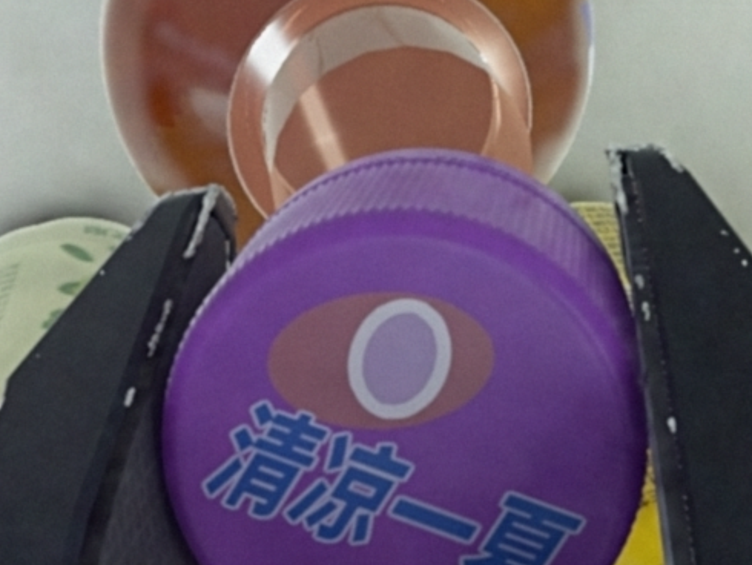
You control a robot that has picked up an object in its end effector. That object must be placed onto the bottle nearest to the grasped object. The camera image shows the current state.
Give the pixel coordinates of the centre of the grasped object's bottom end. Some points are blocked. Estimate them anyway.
(428, 350)

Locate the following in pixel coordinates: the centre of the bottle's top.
(403, 173)

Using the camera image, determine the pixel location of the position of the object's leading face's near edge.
(367, 155)

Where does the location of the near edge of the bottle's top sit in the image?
(361, 52)

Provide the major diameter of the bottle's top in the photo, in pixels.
266

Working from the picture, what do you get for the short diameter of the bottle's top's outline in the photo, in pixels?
246

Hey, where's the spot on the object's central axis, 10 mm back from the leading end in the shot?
(414, 403)

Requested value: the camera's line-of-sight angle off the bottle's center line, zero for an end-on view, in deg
20.9

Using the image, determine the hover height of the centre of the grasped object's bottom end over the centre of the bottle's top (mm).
29.6

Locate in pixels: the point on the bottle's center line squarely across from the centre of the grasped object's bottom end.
(458, 312)

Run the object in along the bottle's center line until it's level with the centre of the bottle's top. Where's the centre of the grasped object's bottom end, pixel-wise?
(381, 202)

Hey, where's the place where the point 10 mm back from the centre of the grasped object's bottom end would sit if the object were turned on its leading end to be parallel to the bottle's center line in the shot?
(451, 421)

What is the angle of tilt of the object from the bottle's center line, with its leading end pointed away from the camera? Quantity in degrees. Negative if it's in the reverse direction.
11.4

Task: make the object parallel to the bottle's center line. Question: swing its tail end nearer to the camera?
no

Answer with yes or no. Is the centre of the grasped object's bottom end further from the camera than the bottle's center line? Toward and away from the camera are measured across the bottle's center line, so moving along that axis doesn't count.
yes

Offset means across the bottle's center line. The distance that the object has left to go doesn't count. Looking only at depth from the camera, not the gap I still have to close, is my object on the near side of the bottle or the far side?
It's on the far side.

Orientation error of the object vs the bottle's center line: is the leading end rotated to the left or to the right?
right

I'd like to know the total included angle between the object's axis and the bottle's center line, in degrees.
15.5
